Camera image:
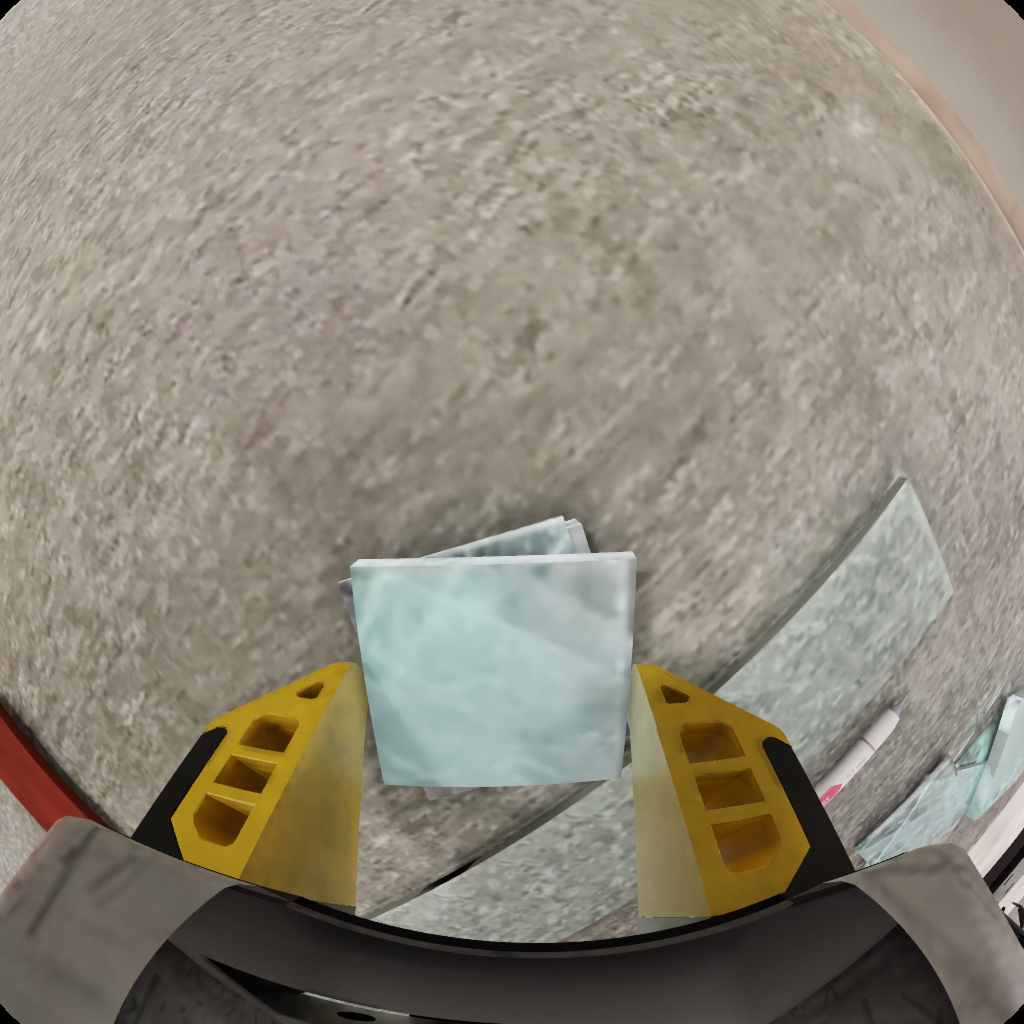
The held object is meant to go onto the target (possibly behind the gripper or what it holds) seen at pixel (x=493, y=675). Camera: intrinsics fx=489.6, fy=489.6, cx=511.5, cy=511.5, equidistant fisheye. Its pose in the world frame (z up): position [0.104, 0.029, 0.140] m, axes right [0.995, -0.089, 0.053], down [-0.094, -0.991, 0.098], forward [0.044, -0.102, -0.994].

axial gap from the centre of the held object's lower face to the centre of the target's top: 0.0117 m

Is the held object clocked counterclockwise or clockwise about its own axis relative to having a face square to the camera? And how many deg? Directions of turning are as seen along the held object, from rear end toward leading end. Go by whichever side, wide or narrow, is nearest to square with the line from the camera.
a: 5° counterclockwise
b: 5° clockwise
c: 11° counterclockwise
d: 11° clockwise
c

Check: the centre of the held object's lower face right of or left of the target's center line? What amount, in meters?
0.0005 m right

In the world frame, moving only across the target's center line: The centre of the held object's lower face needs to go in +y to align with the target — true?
no

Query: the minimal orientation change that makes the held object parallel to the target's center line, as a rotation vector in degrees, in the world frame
[-5, 7, 0]

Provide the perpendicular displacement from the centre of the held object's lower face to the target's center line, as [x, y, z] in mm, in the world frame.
[-0.7, -3.7, 0.0]
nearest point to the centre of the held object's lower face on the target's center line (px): (494, 694)
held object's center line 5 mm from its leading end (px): (493, 691)

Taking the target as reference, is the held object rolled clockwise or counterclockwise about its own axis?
clockwise

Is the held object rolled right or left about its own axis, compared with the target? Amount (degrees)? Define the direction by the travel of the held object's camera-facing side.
15° right
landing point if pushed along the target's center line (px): (494, 663)

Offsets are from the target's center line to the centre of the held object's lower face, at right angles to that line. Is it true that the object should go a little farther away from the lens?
Yes

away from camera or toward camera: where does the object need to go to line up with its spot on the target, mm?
away from camera, 3.7 mm

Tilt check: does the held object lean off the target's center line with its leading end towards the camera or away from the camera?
towards
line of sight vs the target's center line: 25°
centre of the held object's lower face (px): (495, 681)

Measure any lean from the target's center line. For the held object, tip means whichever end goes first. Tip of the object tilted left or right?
Right
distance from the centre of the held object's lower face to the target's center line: 0.0038 m
